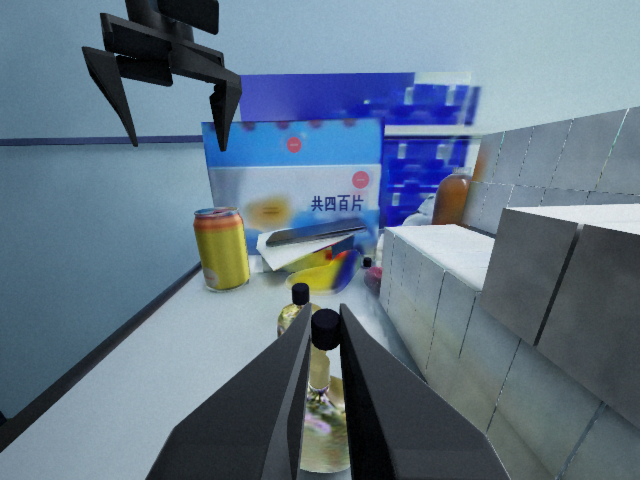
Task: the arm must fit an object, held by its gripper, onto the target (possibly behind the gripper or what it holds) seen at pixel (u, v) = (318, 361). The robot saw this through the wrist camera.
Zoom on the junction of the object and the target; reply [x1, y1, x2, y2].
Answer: [280, 290, 380, 390]
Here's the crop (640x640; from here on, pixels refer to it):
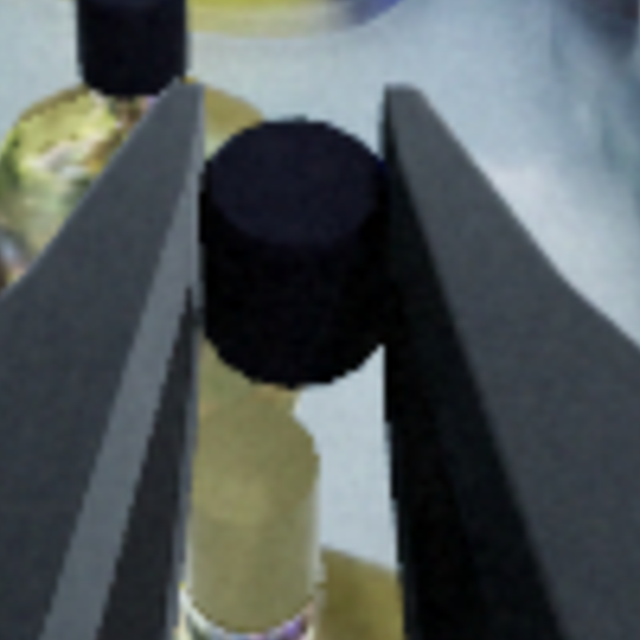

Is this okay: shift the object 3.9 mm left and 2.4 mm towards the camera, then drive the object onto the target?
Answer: No. Tilt the object's top 5 degrees away from the camera, pivoting on its bottom. Then make that move, and slide it straight on.

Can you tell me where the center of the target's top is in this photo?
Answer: (248, 459)

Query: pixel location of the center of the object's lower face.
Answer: (294, 311)

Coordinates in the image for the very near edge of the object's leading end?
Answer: (297, 395)

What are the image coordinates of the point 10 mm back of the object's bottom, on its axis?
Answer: (295, 217)

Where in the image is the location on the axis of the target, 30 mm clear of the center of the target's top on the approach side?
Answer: (240, 150)

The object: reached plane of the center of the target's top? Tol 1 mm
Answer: No

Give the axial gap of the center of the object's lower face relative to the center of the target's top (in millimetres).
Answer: 12.7

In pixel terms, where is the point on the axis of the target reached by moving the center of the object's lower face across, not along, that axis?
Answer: (245, 335)

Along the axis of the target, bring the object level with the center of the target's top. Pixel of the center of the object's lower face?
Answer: (295, 434)
